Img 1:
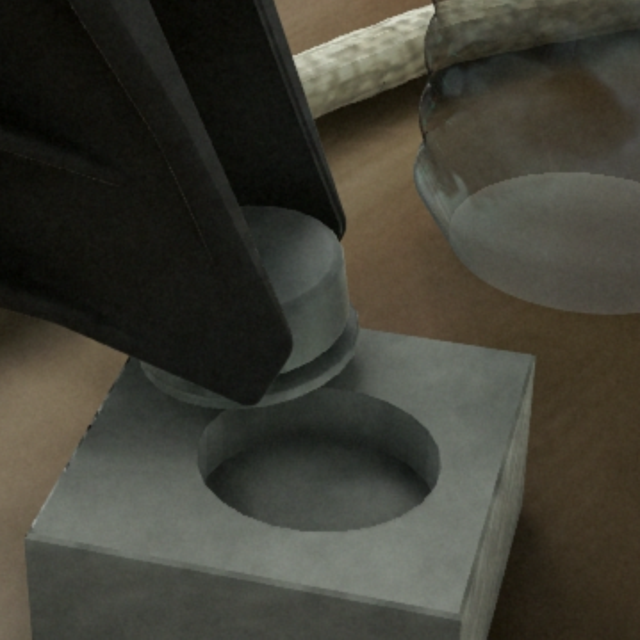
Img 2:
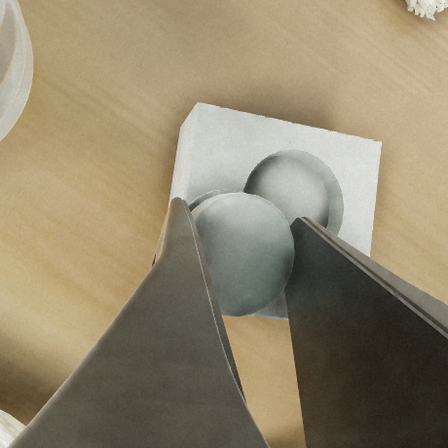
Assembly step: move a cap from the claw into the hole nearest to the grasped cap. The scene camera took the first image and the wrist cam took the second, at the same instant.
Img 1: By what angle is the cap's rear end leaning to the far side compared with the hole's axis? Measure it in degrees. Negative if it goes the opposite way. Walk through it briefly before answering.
Leading end at (249, 342)
10 mm back along its center line: (239, 284)
If it were straight, that would be at (249, 281)
The difference has a component of 1.9 px to the near side
At about 3.99 px/mm, that's 1.9 / 3.99 = 0.5 mm
Its rear end leans asin(0.5 / 10) = 3° that way, so its leading end points to the far side
Answer: -3
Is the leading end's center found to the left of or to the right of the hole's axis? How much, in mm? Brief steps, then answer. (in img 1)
Leading end at (249, 342), hole at (318, 456)
Gap along the axis ≈ 2.6 mm
Pushed straight in, it lands at (249, 357)
Its miss has a component of 69.9 px left
Scale that way ≈ 7.41 px/mm
Offset = 69.9 / 7.41 = 9.4 mm
Answer: left, 9.4 mm
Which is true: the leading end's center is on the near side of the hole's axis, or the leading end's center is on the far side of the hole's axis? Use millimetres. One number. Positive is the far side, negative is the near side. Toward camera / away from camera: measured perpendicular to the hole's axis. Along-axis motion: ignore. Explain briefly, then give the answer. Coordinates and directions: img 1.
Img 1: leading end at (249, 342), hole at (318, 456)
Img 2: leading end at (223, 248), hole at (293, 206)
Let g be the gap along the axis, d the offset away from img 1's camera, and s the offset to the right in img 1
s ≈ -9.4 mm
In img 1 it looks 15.6 mm out along the axis: 0.79 g + 0.61 d + 0.01 s = 15.6
In img 2 it looks -19.9 mm out along the axis: 0.41 g - 0.9 d + 0.09 s = -19.9
Solving: g = 2.6 mm, d = 22.4 mm
Answer: 22.4
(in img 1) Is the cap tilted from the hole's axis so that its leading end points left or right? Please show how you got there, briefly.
Leading end at (249, 342)
10 mm back along its center line: (239, 284)
If it were straight, that would be at (249, 281)
The difference has a component of 10.0 px left
At about 7.34 px/mm, that's 10.0 / 7.34 = 1.4 mm
Its rear end leans asin(1.4 / 10) = 8° that way, so its leading end points right
Answer: right
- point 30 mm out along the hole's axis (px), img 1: (322, 262)
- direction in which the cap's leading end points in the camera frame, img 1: [0.14, 0.81, 0.56]
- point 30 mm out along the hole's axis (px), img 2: (352, 193)
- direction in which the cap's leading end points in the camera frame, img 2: [-0.27, -0.06, 0.96]
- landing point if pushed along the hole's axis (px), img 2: (220, 248)
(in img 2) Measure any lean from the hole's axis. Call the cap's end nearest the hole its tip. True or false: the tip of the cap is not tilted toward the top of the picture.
False
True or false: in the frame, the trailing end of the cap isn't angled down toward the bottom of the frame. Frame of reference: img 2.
False
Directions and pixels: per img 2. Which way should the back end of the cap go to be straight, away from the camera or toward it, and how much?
Toward the camera, 3 degrees.
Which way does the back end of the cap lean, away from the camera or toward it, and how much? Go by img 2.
Away from the camera, 3 degrees.
